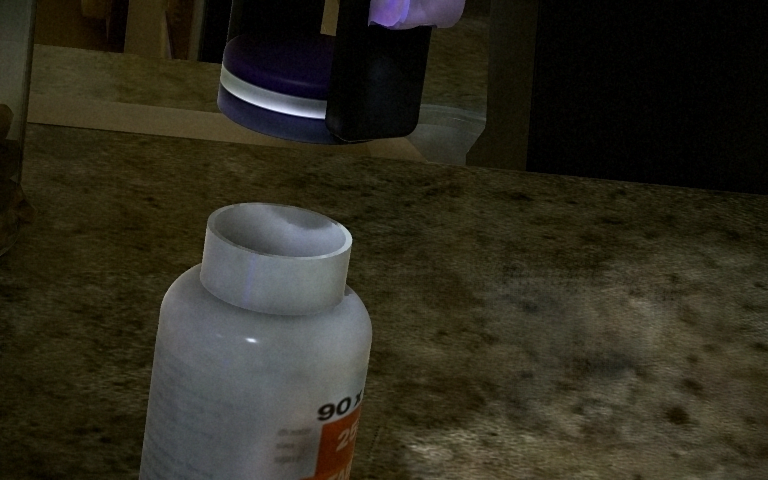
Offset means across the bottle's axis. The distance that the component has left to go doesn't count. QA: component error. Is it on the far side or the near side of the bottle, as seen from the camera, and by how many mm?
Far side, 1.2 mm
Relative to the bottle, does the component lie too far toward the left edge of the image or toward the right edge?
It lies too far toward the right edge.
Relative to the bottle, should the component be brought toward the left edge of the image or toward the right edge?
It should be brought toward the left edge.
